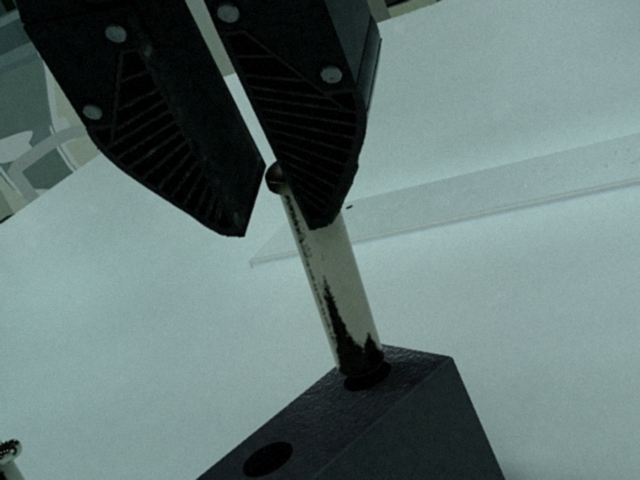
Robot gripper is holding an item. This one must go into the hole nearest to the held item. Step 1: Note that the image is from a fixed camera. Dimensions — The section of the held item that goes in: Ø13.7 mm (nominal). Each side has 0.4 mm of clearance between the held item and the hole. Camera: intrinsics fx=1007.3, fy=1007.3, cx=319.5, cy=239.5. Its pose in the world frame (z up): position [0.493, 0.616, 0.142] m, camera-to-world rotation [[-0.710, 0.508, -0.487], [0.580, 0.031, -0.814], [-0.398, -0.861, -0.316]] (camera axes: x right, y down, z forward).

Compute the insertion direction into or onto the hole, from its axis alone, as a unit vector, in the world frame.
[0.00, 0.00, -1.00]

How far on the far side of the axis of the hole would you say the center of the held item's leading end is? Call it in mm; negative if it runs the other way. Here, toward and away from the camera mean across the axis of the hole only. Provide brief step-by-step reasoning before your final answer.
Bottom at [361, 362], hole at [367, 376]
Gap along the axis ≈ 4.6 mm
Pushed straight in, it lands at [367, 376]
Its miss has a component of 0.1 px towards the camera
Scale that way ≈ 1.61 px/mm
Offset = 0.1 / 1.61 = 0.1 mm
Answer: -0.1

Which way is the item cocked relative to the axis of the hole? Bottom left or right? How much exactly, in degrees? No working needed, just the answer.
left, 6 degrees

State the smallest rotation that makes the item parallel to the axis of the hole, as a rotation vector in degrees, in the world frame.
[13, 0, 0]

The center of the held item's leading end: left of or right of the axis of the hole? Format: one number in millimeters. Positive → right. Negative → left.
0.0

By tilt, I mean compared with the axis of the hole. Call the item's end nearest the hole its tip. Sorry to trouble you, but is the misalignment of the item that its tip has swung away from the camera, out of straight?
Yes

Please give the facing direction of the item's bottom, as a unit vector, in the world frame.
[0.00, -0.22, -0.98]

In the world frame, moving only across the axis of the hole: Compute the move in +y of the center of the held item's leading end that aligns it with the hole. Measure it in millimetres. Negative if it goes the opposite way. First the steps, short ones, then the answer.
Move right ≈ 0.0 mm, along [-0.87, 0.50, 0.00]
Move away from the camera ≈ 0.0 mm, along [-0.50, -0.87, 0.00]
y: 0.0 × 0.5 + 0.0 × -0.87 = 0.0 mm
Answer: 0.0

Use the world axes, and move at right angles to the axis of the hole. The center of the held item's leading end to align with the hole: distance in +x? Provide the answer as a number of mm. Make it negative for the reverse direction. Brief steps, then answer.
Move right ≈ 0.0 mm, along [-0.87, 0.50, 0.00]
Move away from the camera ≈ 0.0 mm, along [-0.50, -0.87, 0.00]
x: 0.0 × -0.87 + 0.0 × -0.5 = 0.0 mm
Answer: 0.0

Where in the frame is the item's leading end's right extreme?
[384, 354]

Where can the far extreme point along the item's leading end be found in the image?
[355, 349]

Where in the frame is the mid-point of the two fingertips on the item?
[308, 193]

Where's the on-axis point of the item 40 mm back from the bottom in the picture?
[323, 243]

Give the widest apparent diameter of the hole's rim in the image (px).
52 px

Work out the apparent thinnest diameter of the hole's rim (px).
23 px

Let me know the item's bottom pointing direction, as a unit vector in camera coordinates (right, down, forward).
[0.26, 0.83, 0.49]

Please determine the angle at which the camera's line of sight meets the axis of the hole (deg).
63 degrees

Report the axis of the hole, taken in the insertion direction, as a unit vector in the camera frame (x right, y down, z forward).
[0.40, 0.86, 0.32]
